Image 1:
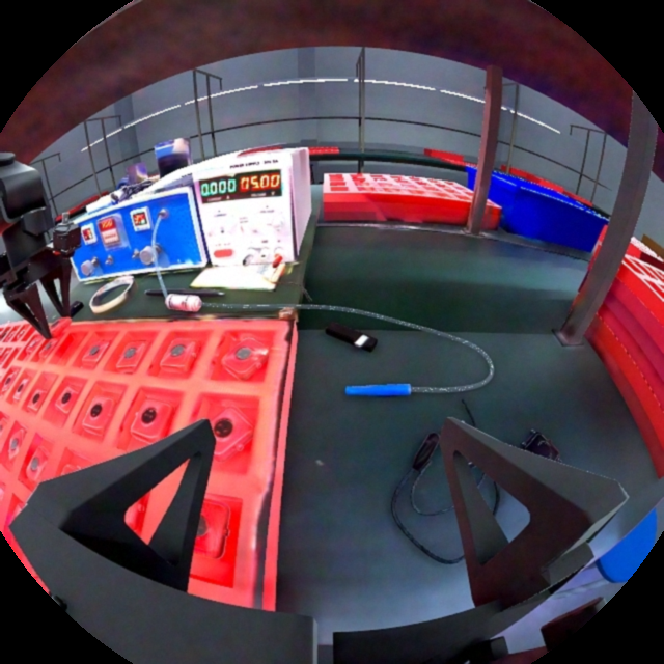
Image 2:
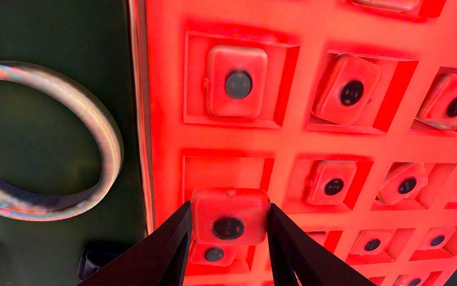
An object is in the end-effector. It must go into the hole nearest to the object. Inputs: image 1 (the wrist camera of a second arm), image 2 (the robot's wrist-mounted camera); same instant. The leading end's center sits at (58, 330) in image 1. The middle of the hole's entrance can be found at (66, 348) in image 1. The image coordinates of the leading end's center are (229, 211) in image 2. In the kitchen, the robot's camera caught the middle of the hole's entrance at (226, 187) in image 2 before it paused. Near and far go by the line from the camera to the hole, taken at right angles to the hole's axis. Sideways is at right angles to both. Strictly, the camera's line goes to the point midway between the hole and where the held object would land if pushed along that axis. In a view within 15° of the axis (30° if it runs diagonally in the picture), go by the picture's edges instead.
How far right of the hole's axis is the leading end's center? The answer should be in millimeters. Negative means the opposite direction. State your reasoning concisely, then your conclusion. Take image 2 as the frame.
Leading end at (229, 211), hole at (226, 187)
Gap along the axis ≈ 29.2 mm
Pushed straight in, it lands at (223, 181)
Its miss has a component of 1.8 px left
Scale that way ≈ 1.44 px/mm
Offset = 1.8 / 1.44 = 1.2 mm
Answer: -1.2
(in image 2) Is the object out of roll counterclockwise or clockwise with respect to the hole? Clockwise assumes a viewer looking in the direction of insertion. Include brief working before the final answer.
Across its leading end, its midline runs from (192, 210) to (266, 212)
Matched to the hole, that would run from (192, 208) to (266, 215)
So it's rolled about 5° counterclockwise
Answer: counterclockwise
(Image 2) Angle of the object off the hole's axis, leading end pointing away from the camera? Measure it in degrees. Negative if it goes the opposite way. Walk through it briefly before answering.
If it were straight, the object would be seen about 44° from end-on
It's seen about 43° from end-on
Its back end leans 44 - 43 = 1° towards the camera, so its leading end points away from the camera
Answer: 1
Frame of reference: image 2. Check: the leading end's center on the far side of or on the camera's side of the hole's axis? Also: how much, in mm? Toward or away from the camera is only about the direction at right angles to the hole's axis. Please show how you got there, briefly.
Image 2: leading end at (229, 211), hole at (226, 187)
Image 1: leading end at (58, 330), hole at (66, 348)
Let g be the gap along the axis, d the offset away from image 2's camera, and s the offset to the right in image 2
s ≈ -1.3 mm
In image 2 it looks 13.4 mm out along the axis: 0.61 g + 0.79 d + 0.01 s = 13.4
In image 1 it looks 25.5 mm out along the axis: 0.92 g + 0.31 d - 0.25 s = 25.5
Solving: g = 29.3 mm, d = -5.6 mm
Answer: camera's side, 5.6 mm
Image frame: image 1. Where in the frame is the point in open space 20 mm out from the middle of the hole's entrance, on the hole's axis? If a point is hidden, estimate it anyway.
(59, 337)
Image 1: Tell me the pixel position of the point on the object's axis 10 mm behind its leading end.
(55, 324)
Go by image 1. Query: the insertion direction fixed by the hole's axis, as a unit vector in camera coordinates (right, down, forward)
[0.01, 0.74, 0.67]
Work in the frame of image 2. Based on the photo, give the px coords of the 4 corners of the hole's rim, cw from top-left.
(182, 155), (275, 158), (262, 213), (181, 214)
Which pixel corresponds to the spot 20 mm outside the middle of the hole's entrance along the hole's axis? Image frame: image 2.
(231, 207)
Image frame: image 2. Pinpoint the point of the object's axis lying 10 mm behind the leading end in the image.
(229, 225)
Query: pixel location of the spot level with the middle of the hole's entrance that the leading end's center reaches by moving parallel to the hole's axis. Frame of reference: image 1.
(69, 346)
